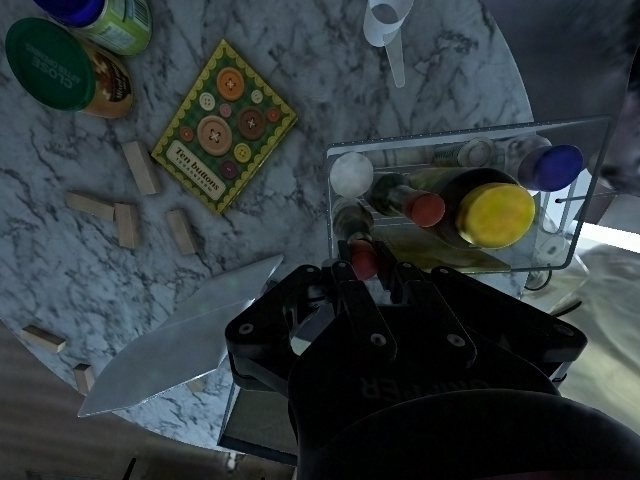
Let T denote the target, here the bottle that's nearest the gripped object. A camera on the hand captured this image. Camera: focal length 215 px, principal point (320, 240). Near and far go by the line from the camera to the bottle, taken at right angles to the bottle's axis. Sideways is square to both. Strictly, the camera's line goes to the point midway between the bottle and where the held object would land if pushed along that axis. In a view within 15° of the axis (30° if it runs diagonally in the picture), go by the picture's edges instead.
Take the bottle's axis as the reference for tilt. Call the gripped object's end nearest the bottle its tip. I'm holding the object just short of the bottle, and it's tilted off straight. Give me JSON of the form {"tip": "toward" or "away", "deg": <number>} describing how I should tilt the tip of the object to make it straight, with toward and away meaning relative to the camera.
{"tip": "away", "deg": 5.9}
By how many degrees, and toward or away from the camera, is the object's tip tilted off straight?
5.9 degrees, toward the camera.
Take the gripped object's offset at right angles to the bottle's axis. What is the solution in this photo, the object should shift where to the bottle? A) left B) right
B
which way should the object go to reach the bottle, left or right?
right
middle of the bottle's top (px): (362, 250)
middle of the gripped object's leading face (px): (358, 254)
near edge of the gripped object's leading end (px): (353, 240)
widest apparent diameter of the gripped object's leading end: 32 px
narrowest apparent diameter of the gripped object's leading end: 27 px
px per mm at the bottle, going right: 1.3
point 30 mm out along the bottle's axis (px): (368, 266)
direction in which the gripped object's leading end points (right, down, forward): [0.01, -0.41, 0.91]
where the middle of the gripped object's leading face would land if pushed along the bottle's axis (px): (357, 252)
